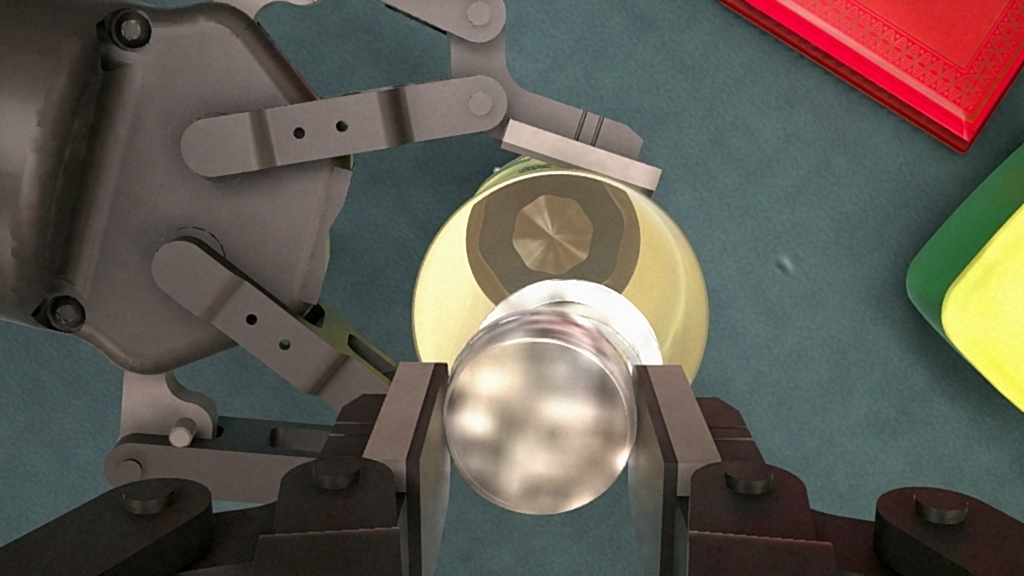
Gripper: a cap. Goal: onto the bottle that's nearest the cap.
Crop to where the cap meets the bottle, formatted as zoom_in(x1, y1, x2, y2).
zoom_in(300, 130, 730, 560)
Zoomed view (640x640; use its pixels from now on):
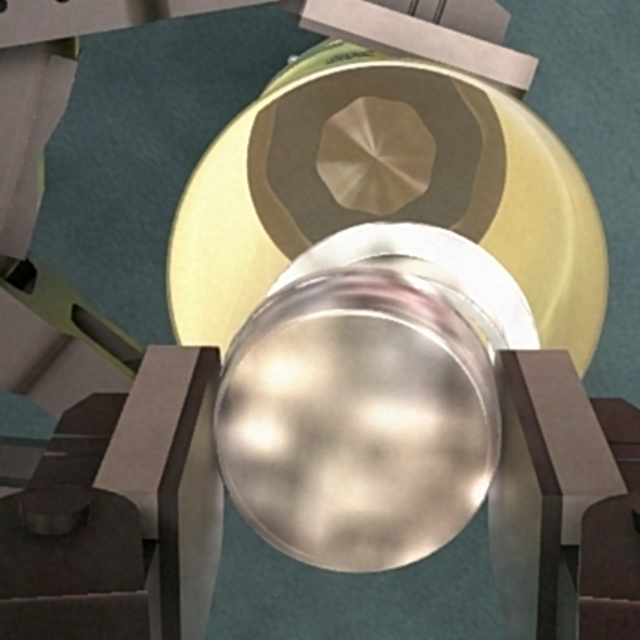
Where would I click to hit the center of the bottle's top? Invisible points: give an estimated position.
(396, 393)
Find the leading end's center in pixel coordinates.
(357, 400)
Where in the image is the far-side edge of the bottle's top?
(405, 509)
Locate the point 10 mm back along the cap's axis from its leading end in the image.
(357, 432)
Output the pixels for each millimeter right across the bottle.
9.8
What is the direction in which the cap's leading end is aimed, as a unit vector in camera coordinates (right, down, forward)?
[0.03, -0.21, 0.98]
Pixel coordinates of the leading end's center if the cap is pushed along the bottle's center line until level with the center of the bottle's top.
(357, 390)
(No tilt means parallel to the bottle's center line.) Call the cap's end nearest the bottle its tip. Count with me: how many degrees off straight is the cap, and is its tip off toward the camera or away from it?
2.1 degrees, toward the camera.
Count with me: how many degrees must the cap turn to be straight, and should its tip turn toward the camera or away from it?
2.1 degrees, away from the camera.
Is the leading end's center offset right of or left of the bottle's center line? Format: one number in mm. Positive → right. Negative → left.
-4.0
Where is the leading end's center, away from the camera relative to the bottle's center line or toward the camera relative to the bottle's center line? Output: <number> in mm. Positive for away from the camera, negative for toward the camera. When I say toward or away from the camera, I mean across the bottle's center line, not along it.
-0.6
